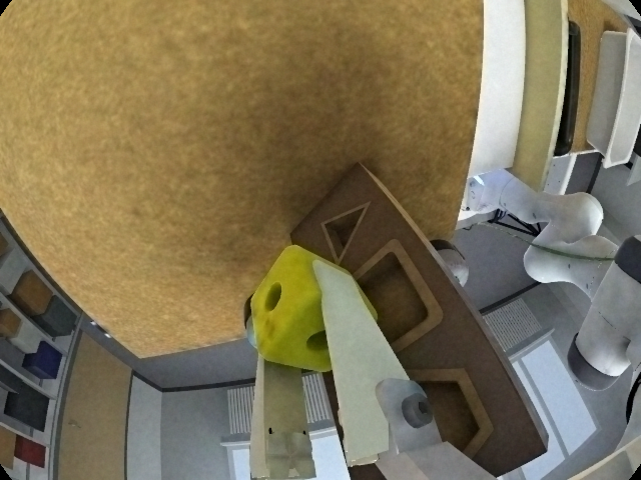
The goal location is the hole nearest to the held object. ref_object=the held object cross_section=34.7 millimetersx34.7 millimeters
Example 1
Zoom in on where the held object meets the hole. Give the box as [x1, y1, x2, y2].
[250, 210, 500, 460]
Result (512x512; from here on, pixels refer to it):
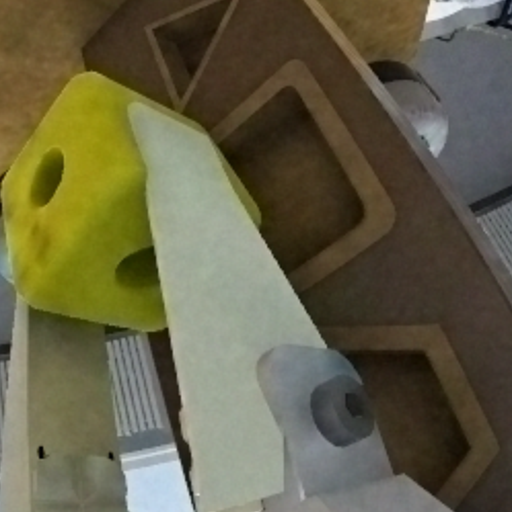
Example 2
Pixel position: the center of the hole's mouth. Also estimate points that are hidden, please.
(258, 196)
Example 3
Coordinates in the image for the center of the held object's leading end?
(186, 227)
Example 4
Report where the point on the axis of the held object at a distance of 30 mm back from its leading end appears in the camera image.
(67, 185)
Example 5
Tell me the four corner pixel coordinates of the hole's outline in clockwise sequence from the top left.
(174, 180), (290, 80), (370, 216), (220, 317)
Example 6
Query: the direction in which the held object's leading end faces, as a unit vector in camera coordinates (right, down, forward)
[0.77, 0.42, 0.48]
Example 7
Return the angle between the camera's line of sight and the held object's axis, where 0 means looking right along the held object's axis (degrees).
50 degrees
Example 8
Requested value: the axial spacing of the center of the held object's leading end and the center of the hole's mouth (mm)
8 mm
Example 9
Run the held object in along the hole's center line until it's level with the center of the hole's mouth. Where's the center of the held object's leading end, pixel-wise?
(211, 235)
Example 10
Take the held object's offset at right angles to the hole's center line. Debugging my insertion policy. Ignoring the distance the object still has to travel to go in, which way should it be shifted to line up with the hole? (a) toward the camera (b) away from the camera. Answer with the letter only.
a
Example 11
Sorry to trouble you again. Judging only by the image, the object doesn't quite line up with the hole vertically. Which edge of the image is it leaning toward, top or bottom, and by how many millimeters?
Bottom, 12 mm
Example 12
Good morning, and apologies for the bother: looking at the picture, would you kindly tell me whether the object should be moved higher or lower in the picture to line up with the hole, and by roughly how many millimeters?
Higher, by 12 mm
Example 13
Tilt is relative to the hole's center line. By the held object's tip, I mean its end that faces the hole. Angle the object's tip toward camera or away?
away
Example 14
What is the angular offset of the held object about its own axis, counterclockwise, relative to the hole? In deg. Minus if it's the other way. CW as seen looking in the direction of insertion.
+11
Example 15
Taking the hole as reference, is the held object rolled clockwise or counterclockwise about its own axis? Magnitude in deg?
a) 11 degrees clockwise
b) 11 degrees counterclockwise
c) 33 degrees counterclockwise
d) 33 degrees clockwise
b
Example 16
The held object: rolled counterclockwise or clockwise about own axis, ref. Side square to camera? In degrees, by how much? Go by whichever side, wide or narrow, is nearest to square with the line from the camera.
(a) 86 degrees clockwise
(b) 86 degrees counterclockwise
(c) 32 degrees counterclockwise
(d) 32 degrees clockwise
d
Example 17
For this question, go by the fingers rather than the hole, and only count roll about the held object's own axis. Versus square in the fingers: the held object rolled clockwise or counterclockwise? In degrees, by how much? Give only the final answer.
Counterclockwise, 12 degrees
